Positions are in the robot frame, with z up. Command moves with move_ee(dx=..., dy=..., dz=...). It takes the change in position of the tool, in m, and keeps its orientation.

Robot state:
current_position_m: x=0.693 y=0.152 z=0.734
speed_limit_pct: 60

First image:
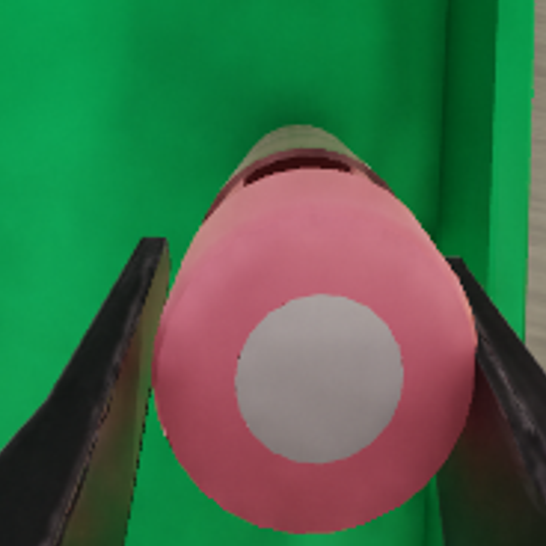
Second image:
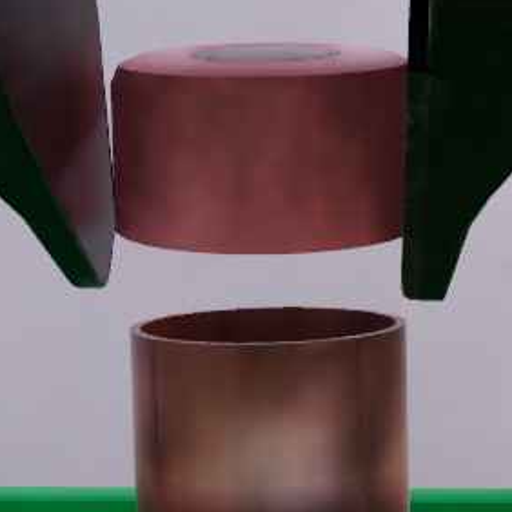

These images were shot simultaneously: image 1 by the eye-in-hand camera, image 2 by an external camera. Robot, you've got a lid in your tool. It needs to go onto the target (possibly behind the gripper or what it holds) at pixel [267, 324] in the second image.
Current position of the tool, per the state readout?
x=0.693 y=0.152 z=0.734
